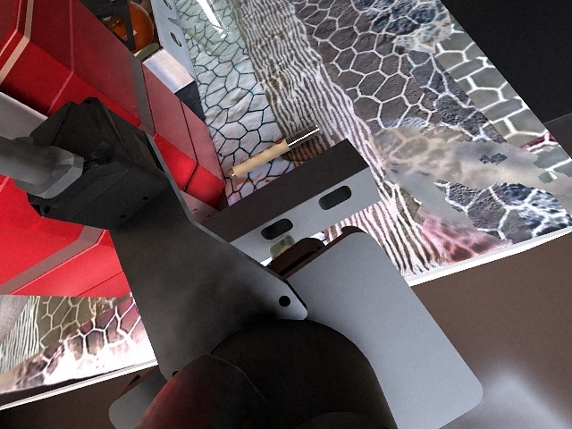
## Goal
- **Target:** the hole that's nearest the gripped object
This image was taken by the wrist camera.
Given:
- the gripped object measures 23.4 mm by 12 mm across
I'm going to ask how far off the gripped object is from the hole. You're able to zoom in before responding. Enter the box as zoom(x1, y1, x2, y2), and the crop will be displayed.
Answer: zoom(220, 190, 320, 290)
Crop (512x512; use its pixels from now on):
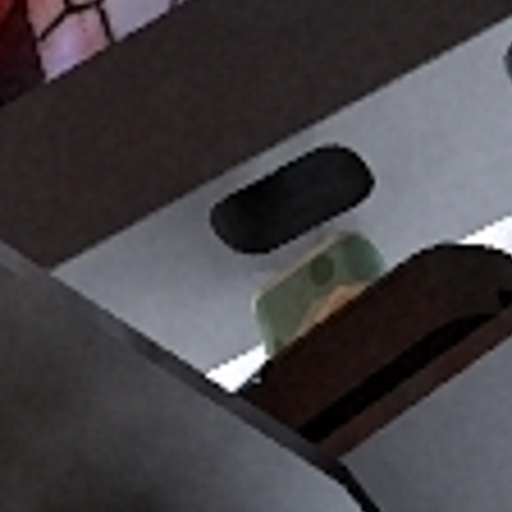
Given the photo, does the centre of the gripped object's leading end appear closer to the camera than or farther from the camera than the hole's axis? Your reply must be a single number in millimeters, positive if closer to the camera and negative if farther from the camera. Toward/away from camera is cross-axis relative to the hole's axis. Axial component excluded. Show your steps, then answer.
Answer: Leading end at (315, 279), hole at (292, 201)
Gap along the axis ≈ 13.6 mm
Pushed straight in, it lands at (299, 219)
Its miss has a component of 19.3 px farther from the camera
Scale that way ≈ 3.86 px/mm
Offset = 19.3 / 3.86 = 5.0 mm
Final answer: -5.0
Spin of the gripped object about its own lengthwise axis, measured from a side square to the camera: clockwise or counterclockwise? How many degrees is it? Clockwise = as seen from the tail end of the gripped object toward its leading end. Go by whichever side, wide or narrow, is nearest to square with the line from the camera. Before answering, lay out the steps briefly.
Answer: Across its leading end, its midline runs from (260, 319) to (371, 238)
Square to the camera, that would run from (250, 304) to (380, 253)
So it's rolled about 19° counterclockwise
Final answer: counterclockwise, 19°
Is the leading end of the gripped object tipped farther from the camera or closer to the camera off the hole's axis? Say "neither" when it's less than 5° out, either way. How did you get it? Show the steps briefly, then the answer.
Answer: If it were straight, the gripped object would be seen about 51° from end-on
It's seen about 40° from end-on
Its tail end leans 51 - 40 = 11° closer to the camera, so its leading end points farther from the camera
Final answer: farther
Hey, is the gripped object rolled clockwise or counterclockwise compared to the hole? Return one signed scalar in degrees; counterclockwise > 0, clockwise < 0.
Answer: 4
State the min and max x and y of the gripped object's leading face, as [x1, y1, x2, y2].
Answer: [250, 227, 380, 329]
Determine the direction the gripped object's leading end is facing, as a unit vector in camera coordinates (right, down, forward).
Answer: [-0.24, -0.51, 0.83]
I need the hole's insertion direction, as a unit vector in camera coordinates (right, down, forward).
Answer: [-0.22, -0.68, 0.70]
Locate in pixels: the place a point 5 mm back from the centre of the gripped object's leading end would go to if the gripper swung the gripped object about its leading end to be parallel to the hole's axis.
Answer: (321, 302)
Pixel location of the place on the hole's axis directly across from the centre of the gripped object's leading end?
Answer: (308, 261)
